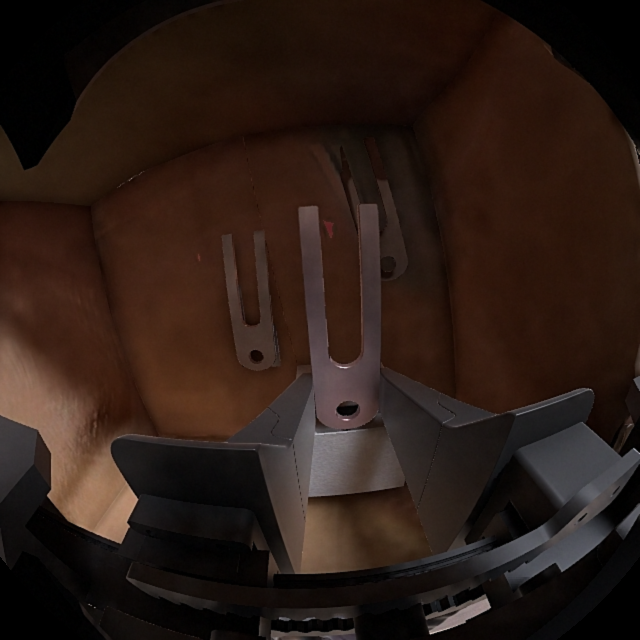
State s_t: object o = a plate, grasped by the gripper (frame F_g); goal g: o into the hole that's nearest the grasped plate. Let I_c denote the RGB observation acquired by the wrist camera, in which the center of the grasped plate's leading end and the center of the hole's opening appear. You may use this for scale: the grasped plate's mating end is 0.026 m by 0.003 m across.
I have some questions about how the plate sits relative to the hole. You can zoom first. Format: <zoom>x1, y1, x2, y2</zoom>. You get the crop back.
<zoom>140, 150, 500, 510</zoom>
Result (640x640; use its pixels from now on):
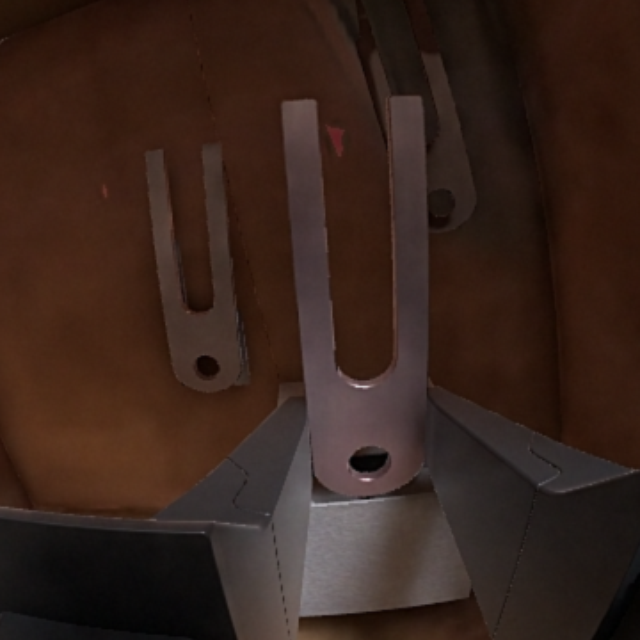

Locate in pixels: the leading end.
(369, 492)

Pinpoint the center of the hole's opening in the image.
(360, 464)

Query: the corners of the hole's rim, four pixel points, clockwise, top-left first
(302, 460), (415, 450), (420, 466), (302, 477)

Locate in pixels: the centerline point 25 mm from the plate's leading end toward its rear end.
(366, 402)

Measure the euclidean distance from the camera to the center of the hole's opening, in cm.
13.0 cm

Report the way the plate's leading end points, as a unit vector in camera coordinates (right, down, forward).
[0.07, 0.95, 0.29]

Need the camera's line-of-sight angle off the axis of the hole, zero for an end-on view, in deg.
54

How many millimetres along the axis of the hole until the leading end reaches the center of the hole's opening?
0.9 mm

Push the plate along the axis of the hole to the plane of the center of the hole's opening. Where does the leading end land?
(369, 495)

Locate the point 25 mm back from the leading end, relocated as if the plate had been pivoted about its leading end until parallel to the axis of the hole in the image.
(365, 402)

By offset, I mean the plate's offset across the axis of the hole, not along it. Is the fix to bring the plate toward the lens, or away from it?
Away from the lens, 13.4 mm.

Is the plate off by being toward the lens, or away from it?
Toward the lens, 13.4 mm.

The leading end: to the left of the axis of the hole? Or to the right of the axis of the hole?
Right

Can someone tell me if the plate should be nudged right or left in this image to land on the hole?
It should be nudged left.

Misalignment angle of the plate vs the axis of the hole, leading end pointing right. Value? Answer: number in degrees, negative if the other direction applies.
-1
